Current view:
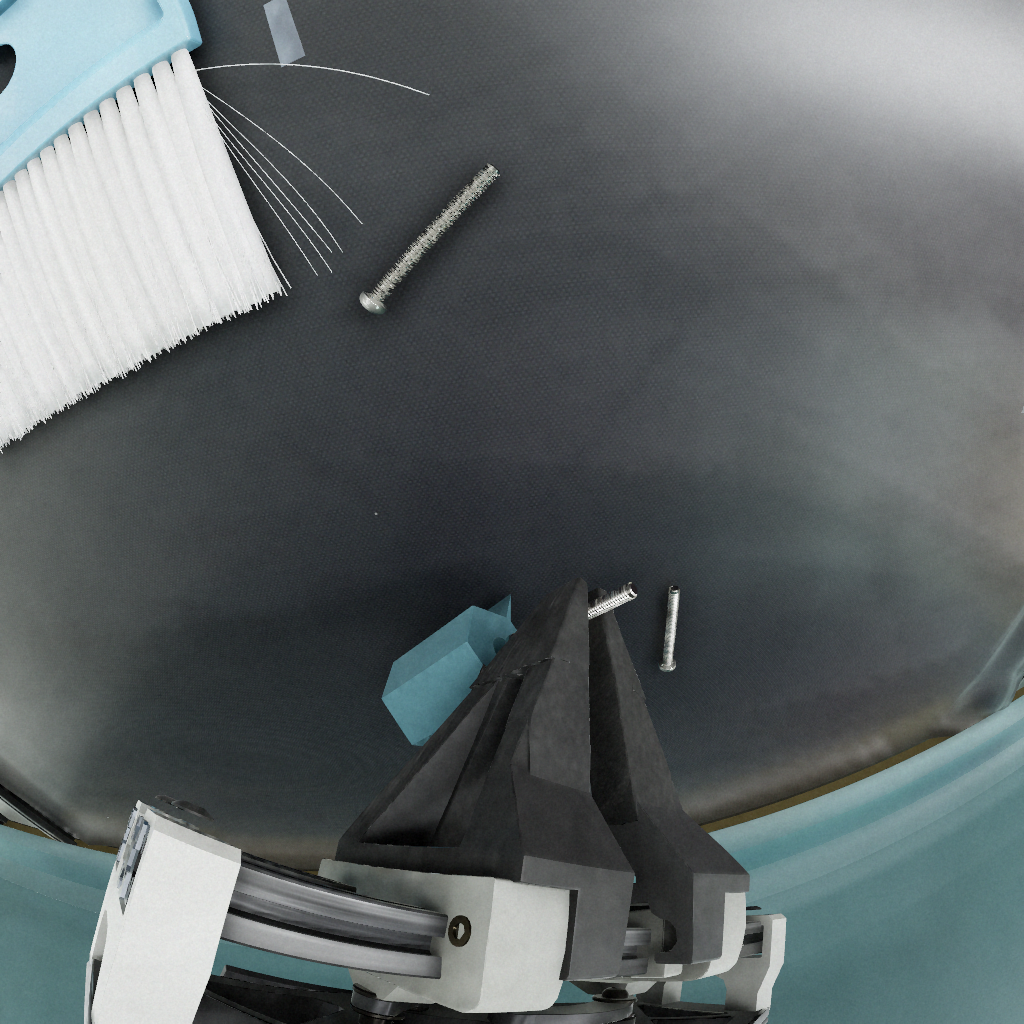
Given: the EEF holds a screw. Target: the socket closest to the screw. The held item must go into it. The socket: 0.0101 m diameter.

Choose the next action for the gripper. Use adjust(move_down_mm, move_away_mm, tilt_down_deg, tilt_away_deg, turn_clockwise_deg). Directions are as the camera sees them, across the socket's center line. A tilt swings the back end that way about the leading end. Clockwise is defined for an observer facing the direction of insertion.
adjust(0.2, 0.2, -6, 16, 0)
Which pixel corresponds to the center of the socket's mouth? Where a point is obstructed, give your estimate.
[505, 652]
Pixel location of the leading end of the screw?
[511, 647]
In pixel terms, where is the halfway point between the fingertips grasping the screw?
[570, 608]
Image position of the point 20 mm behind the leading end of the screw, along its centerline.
[564, 623]
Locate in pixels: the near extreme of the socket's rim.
[498, 657]
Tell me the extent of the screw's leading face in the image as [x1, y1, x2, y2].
[502, 635, 521, 659]
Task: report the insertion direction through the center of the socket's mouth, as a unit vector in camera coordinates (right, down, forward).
[-0.74, 0.59, 0.33]
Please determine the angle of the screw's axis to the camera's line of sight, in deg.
47
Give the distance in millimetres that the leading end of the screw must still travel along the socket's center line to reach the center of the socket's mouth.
2.7 mm
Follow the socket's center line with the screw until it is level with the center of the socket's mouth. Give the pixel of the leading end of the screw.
[504, 652]
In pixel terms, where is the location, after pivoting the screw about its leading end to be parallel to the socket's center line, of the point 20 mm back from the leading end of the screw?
[568, 610]
